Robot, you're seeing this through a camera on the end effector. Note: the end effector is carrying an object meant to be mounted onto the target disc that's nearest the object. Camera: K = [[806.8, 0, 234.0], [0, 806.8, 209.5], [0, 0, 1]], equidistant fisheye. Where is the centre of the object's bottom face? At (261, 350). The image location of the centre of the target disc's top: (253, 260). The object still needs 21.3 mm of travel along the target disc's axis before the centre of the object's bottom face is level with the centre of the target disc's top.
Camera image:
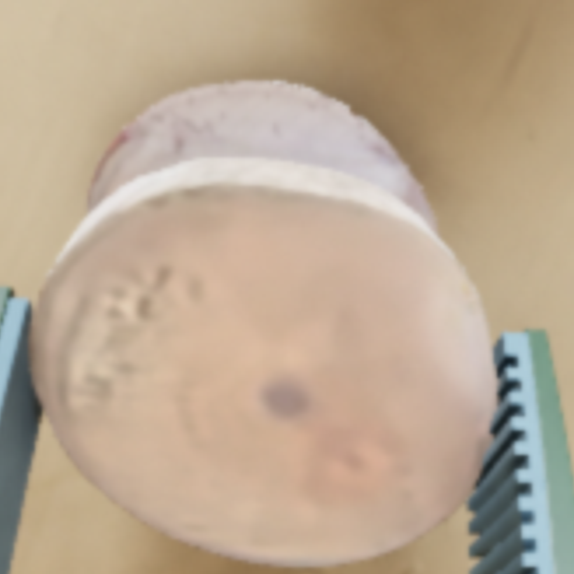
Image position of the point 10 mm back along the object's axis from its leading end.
(259, 375)

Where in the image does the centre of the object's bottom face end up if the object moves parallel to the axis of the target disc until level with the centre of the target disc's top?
(283, 310)

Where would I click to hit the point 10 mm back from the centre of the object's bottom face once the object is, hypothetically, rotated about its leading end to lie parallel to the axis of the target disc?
(249, 374)

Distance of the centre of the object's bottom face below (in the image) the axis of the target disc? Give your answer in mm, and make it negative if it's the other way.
+9.6

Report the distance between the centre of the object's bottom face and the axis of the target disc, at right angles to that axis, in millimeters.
11.2 mm
